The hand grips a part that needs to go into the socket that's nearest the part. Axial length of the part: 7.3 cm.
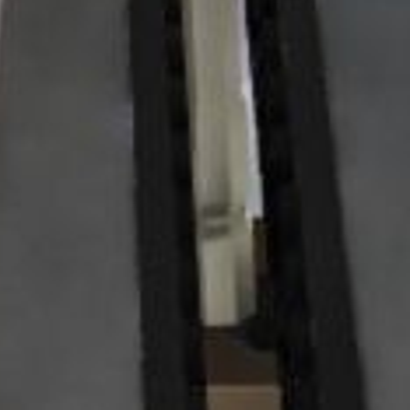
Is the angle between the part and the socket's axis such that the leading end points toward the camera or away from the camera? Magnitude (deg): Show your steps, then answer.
If it were straight, the part would be seen about 44° from end-on
It's seen about 57° from end-on
Its back end leans 57 - 44 = 13° away from the camera, so its leading end points toward the camera
Answer: Toward, 13 deg
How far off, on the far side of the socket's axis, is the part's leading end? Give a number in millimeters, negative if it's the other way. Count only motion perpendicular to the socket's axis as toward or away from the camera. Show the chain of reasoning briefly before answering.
Leading end at [220, 306], socket at [276, 311]
Gap along the axis ≈ 0.8 mm
Pushed straight in, it lands at [220, 312]
Its miss has a component of 5.2 px toward the camera
Scale that way ≈ 8.38 px/mm
Offset = 5.2 / 8.38 = 0.6 mm
Answer: -0.6
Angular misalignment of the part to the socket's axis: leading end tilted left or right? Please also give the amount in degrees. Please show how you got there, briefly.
Leading end at [220, 306]
20 mm back along its center line: [209, 98]
If it were straight, that would be at [231, 131]
The difference has a component of 24.9 px left
At about 12.51 px/mm, that's 24.9 / 12.51 = 2.0 mm
Its back end leans asin(2.0 / 20) = 6° that way, so its leading end points right
Answer: Right, 6 deg
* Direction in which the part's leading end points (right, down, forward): [0.05, 0.86, 0.51]
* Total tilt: 15 deg
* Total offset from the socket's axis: 4.9 mm
